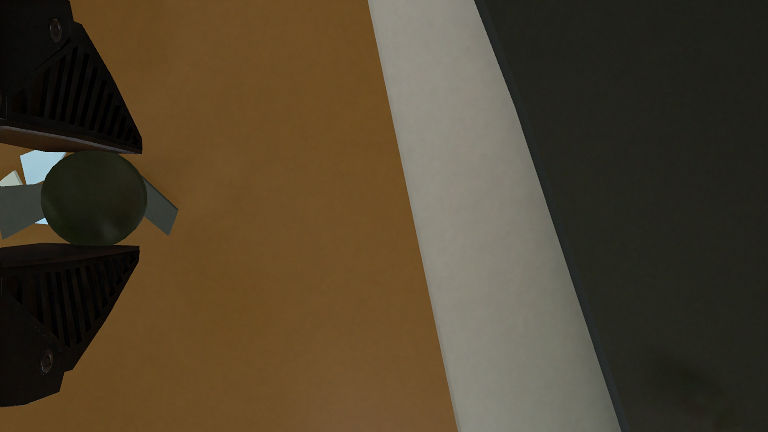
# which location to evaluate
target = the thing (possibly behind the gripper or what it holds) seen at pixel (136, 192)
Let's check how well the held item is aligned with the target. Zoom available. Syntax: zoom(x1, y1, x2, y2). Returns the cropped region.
zoom(30, 70, 240, 280)
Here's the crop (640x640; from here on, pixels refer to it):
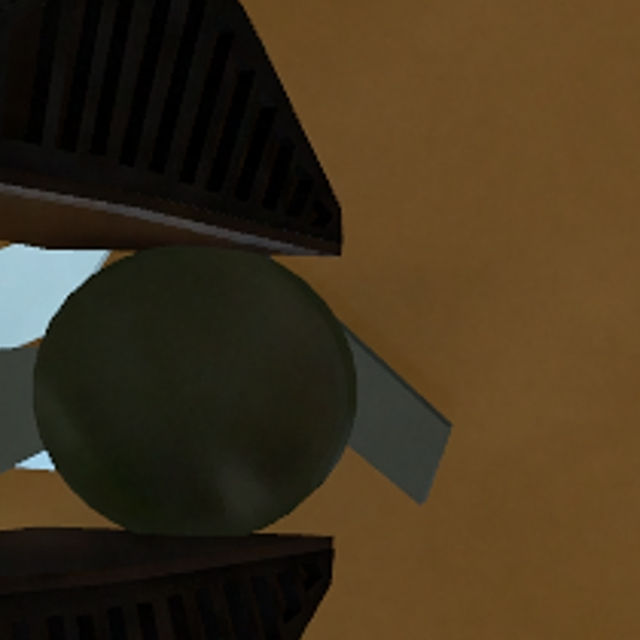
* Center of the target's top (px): (325, 374)
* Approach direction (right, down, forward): [0.00, -0.15, 0.99]
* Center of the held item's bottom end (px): (207, 388)
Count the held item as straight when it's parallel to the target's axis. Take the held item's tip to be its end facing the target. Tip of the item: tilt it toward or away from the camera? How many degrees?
Toward, 9°
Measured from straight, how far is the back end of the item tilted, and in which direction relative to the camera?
9°, toward the camera
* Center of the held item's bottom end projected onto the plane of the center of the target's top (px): (317, 351)
